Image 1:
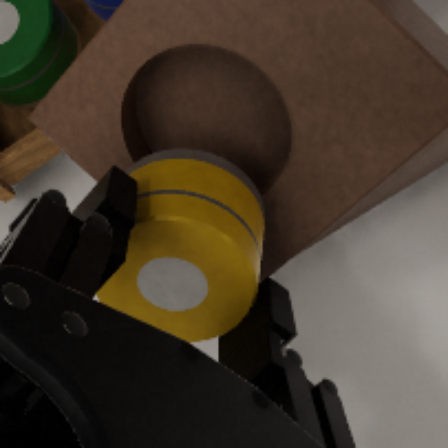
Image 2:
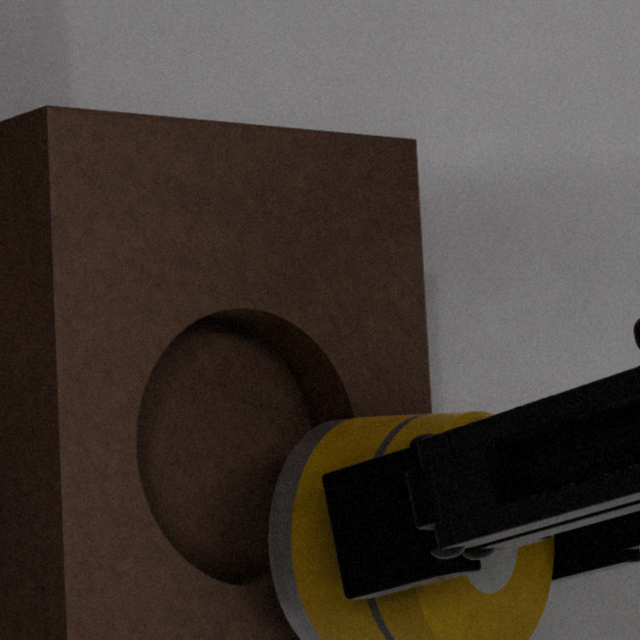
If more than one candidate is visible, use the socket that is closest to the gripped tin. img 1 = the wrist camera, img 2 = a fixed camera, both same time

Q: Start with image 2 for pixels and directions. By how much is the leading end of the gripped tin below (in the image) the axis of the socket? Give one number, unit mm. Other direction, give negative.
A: 15.5
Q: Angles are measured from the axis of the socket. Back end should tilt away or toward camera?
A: toward
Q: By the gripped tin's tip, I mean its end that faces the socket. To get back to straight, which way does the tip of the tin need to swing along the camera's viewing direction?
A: Away from the camera
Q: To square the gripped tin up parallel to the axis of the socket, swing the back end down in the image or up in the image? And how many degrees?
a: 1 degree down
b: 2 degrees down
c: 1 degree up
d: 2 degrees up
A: d
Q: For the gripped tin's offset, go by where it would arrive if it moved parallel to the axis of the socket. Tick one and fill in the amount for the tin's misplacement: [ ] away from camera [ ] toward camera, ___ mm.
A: Away from camera, 10.5 mm
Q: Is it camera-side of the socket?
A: No.
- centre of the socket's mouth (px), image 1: (204, 130)
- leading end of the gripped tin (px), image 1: (188, 211)
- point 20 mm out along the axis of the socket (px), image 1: (180, 163)
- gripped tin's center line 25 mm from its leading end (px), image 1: (173, 278)
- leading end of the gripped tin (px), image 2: (343, 539)
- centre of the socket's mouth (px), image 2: (251, 446)
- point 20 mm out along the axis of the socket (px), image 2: (331, 438)
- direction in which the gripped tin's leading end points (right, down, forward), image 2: [-0.75, 0.08, 0.66]
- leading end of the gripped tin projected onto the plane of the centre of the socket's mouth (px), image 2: (309, 541)
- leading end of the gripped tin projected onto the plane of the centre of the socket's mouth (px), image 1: (198, 196)
